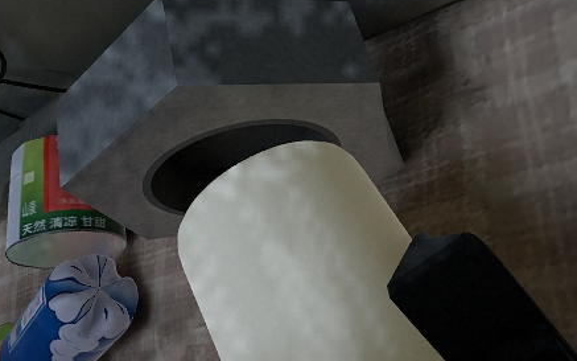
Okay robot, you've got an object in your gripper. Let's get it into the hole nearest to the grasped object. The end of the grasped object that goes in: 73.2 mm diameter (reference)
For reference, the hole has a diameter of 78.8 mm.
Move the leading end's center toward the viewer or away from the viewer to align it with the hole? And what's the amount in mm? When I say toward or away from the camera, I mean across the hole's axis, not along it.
away, 23.6 mm
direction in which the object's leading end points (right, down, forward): [-0.47, -0.74, 0.48]
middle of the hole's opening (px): [245, 174]
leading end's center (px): [263, 197]
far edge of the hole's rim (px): [254, 208]
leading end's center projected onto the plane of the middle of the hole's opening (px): [251, 146]
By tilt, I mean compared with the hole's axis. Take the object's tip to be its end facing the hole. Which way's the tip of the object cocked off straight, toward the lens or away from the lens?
Away
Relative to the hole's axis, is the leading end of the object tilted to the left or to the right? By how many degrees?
left, 14 deg
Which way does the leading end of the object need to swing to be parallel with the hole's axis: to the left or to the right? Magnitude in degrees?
right, 14 deg
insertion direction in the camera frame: [-0.25, -0.86, 0.45]
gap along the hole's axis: 22.2 mm
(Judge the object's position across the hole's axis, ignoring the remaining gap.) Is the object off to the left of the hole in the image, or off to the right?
It's off to the right.
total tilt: 14 deg
